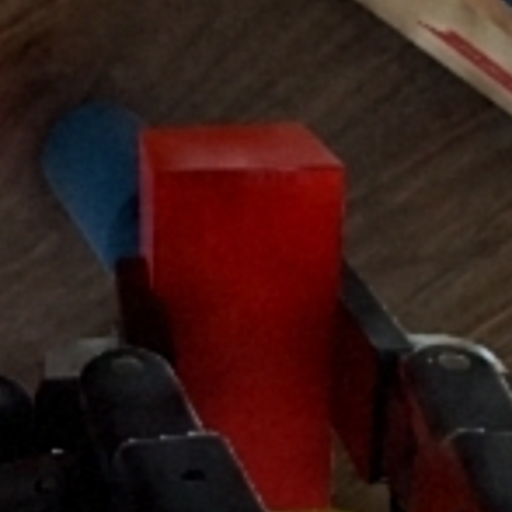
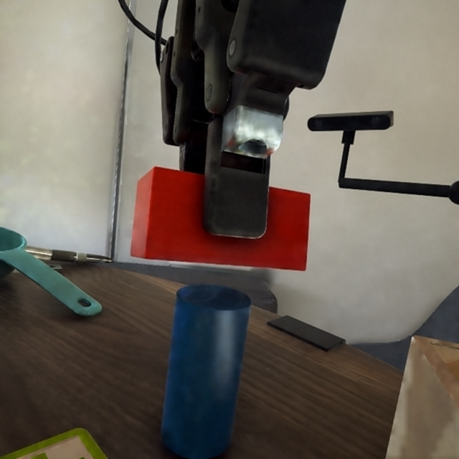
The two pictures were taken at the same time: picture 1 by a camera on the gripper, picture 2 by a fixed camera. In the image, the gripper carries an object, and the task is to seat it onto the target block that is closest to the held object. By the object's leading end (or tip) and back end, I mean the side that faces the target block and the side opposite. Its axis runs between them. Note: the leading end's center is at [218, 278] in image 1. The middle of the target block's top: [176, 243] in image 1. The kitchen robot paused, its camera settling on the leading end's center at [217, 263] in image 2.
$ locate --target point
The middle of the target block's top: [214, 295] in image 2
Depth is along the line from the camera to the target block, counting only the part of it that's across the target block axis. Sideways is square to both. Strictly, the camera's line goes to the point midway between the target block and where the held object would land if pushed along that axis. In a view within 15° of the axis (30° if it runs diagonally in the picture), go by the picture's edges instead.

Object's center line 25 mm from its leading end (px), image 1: [244, 338]
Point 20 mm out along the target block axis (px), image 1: [214, 285]
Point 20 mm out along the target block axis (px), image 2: [220, 245]
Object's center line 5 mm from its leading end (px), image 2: [218, 250]
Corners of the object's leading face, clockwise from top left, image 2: [129, 256], [267, 266], [306, 271], [144, 259]
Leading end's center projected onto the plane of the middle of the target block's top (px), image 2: [212, 298]
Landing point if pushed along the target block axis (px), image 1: [192, 249]
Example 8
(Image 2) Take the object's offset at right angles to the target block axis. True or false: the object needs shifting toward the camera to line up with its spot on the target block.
False
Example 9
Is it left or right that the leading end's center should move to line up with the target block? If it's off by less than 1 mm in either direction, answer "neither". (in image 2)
neither
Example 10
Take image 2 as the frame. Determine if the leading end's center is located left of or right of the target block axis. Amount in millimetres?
Left, 0.4 mm
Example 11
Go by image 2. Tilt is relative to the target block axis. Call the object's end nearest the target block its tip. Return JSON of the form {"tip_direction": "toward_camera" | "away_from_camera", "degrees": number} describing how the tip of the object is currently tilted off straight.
{"tip_direction": "toward_camera", "degrees": 13}
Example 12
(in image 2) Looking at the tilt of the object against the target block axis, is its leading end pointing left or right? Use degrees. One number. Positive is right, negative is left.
2
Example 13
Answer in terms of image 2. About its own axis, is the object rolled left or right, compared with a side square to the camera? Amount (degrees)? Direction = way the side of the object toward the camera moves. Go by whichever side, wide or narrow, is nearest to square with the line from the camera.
Right, 22°
